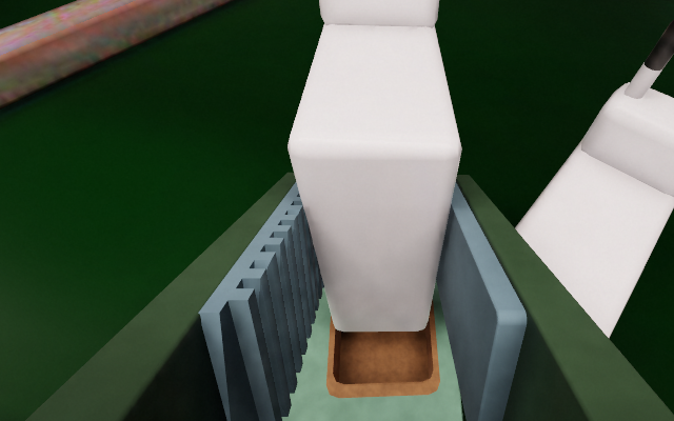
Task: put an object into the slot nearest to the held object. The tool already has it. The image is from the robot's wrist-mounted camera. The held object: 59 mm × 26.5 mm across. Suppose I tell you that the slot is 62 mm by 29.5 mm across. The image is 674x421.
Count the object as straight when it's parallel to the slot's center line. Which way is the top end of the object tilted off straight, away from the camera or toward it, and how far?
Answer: Away from the camera, 9 degrees

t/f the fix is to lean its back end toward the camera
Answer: true

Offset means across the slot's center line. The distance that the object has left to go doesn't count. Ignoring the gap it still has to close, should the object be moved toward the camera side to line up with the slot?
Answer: Yes

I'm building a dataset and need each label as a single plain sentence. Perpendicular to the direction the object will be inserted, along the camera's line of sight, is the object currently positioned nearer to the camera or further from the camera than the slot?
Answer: It is positioned further from the camera.
